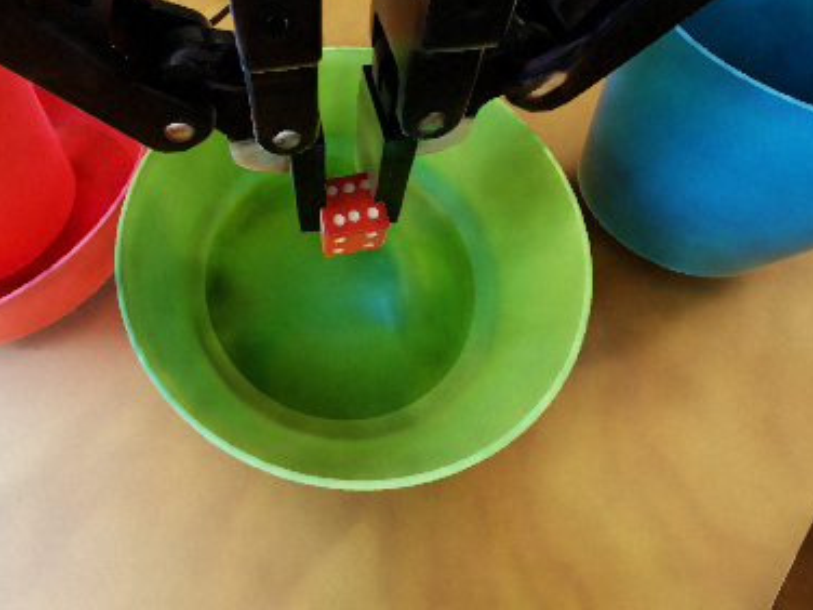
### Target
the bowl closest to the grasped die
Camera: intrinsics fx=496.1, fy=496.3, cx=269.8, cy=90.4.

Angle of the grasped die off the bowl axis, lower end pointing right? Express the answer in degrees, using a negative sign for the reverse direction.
-2

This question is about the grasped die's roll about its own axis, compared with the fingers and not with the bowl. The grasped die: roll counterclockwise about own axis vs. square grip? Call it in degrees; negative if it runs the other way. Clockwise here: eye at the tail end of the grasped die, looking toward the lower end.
4

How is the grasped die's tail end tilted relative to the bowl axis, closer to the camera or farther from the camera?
closer

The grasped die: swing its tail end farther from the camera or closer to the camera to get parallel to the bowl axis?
farther

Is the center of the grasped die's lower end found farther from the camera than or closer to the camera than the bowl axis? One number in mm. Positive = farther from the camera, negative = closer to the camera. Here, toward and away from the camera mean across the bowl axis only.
-6.7

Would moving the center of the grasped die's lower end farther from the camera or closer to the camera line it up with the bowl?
farther
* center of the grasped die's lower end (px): [347, 224]
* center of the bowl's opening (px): [337, 202]
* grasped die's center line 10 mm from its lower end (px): [349, 210]
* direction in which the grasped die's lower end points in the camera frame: [0.09, 0.57, 0.82]
